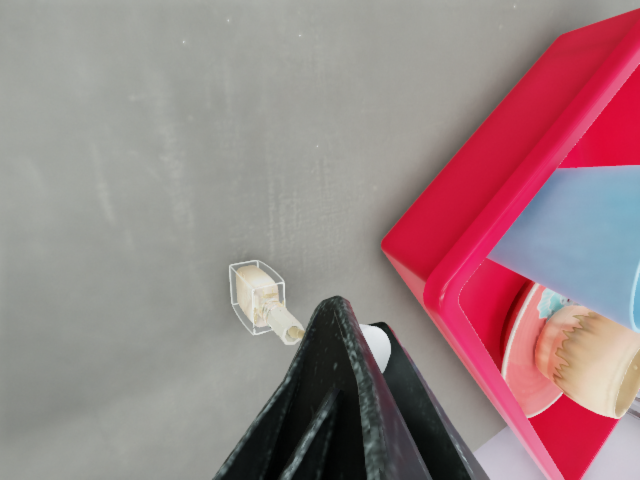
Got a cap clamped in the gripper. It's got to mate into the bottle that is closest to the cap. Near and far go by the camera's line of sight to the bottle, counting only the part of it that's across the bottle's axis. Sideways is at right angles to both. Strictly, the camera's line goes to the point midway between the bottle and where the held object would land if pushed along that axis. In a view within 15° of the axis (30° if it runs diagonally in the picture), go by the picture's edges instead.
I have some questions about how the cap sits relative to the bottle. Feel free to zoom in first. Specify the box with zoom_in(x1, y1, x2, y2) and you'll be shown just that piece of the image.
zoom_in(240, 270, 340, 370)
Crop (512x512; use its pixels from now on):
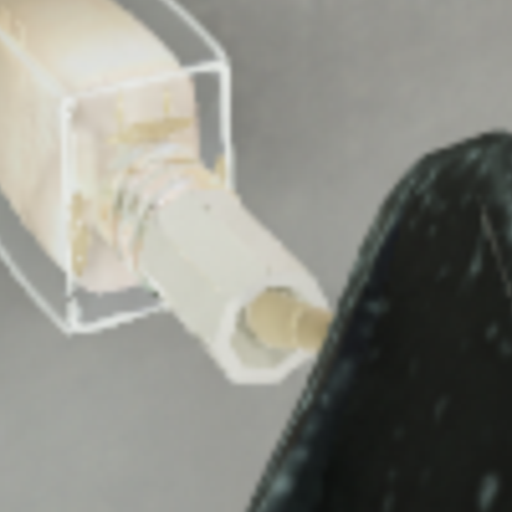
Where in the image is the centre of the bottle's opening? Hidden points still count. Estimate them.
(272, 327)
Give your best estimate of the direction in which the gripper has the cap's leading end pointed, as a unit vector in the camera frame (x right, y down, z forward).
[-0.51, 0.11, 0.85]
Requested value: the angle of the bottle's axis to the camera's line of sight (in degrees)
41
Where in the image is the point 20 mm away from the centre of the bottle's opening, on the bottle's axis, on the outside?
(388, 452)
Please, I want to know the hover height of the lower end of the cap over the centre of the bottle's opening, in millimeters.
4
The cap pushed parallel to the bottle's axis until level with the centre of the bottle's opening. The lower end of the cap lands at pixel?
(234, 291)
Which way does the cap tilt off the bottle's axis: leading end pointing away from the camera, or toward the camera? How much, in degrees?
17 degrees away
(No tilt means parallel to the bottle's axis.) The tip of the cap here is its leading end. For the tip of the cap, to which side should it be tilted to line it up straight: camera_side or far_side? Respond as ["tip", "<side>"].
["tip", "camera_side"]
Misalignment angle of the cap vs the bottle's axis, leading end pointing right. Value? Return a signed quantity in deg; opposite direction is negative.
-14
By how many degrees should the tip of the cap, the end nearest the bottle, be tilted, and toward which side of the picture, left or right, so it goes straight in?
14° to the right
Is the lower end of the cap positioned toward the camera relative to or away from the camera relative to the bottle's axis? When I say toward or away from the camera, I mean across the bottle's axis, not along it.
toward
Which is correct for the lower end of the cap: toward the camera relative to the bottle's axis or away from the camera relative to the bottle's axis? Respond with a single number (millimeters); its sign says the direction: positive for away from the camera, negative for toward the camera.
-6
